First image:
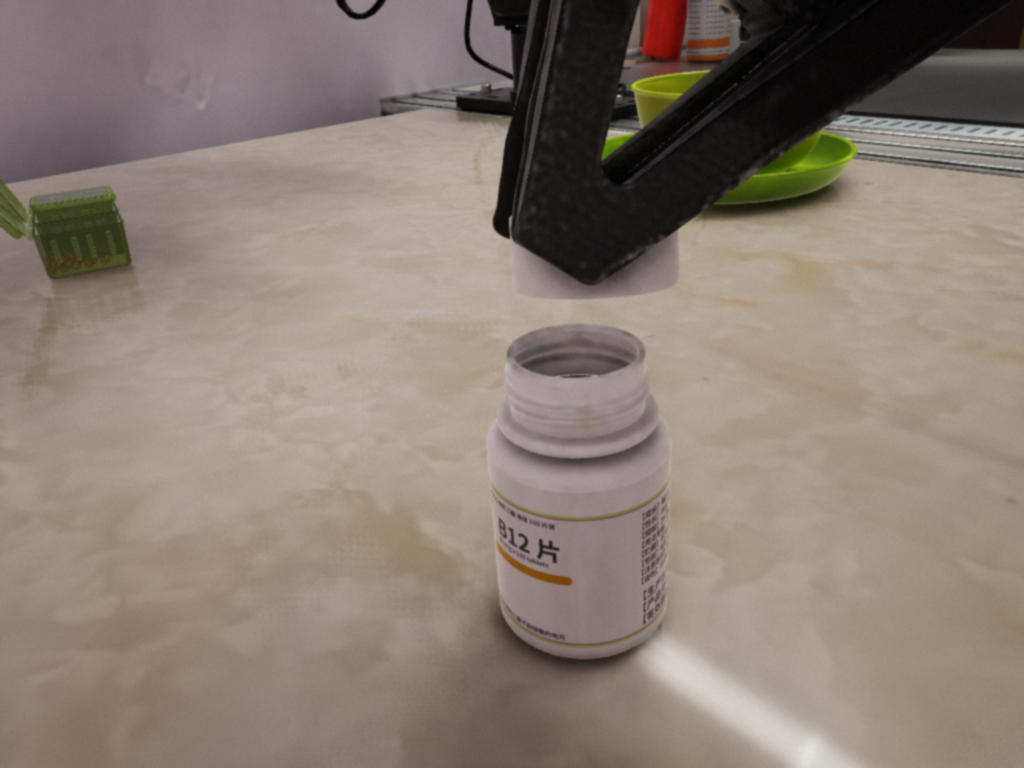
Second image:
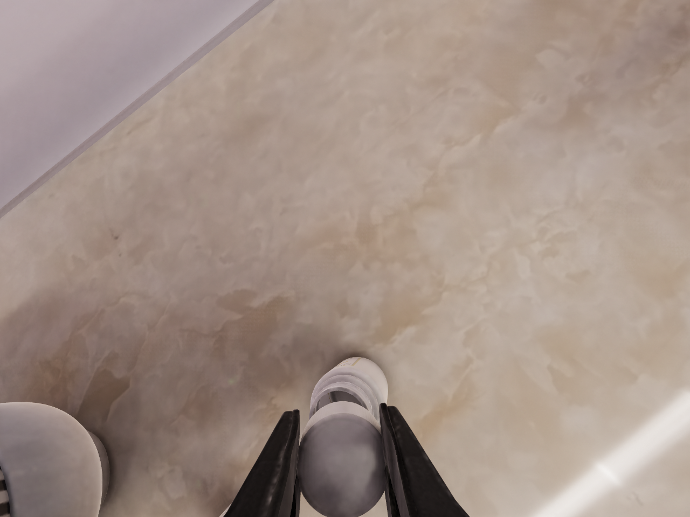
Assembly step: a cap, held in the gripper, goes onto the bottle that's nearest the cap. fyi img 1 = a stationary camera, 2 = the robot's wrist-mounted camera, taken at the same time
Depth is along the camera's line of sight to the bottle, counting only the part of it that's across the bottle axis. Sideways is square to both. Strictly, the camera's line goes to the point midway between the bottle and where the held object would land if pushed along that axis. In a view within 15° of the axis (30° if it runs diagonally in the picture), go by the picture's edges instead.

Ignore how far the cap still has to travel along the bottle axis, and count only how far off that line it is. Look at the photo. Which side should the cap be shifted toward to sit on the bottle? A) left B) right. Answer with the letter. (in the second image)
A
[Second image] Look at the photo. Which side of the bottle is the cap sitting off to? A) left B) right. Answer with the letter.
B
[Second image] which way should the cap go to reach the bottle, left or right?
left
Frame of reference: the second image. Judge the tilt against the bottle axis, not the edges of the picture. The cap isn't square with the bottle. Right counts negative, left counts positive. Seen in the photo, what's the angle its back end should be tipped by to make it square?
10°
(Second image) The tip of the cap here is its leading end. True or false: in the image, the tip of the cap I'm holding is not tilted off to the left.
False
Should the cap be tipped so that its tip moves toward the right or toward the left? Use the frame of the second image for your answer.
Its tip should move toward the right.
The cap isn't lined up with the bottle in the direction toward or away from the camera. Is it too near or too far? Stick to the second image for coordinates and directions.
Too far
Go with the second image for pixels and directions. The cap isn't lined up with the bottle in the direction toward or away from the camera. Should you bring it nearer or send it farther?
Nearer
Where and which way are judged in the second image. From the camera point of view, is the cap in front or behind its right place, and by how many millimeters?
Behind, 2.1 mm
